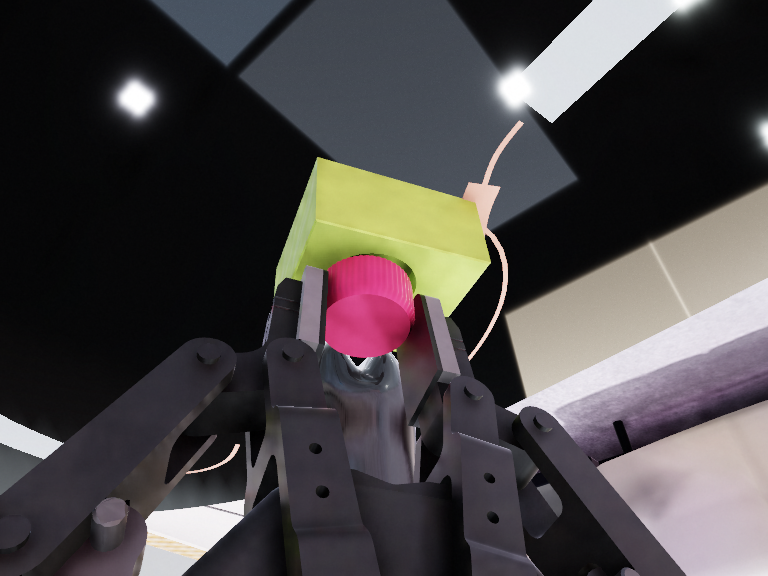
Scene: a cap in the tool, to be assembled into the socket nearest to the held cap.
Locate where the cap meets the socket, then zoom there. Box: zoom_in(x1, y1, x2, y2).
zoom_in(270, 190, 440, 360)
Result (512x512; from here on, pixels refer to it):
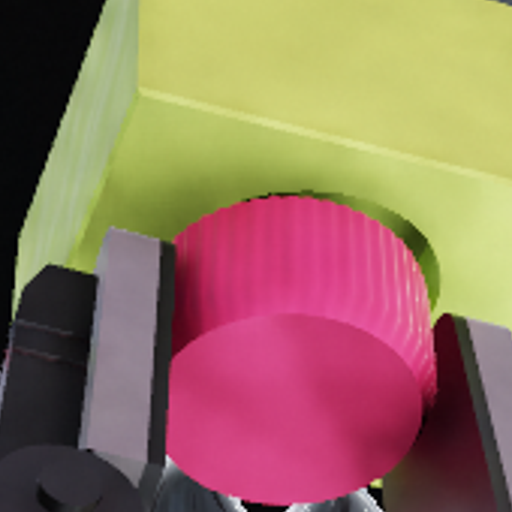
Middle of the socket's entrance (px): [299, 290]
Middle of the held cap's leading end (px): [286, 307]
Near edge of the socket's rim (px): [294, 191]
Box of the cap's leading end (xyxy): [144, 196, 427, 407]
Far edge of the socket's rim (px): [304, 377]
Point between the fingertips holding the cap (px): [283, 383]
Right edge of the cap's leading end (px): [428, 302]
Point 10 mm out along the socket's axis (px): [303, 360]
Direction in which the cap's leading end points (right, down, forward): [-0.03, -0.66, 0.75]
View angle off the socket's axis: 49°
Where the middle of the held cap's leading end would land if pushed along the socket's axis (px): [284, 263]
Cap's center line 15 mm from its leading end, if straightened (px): [292, 421]

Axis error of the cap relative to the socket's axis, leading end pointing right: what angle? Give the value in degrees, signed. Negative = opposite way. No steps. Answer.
1

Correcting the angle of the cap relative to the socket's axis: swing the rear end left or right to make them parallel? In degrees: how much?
Right, 1°

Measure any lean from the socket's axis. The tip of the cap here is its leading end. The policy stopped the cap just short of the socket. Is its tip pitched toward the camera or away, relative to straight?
Its tip is pitched away from the camera.

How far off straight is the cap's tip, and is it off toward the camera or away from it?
8°, away from the camera

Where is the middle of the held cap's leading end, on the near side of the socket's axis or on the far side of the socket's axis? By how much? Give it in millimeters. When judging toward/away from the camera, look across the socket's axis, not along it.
Near side, 4.7 mm

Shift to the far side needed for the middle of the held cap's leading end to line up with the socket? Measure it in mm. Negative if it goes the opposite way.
4.7
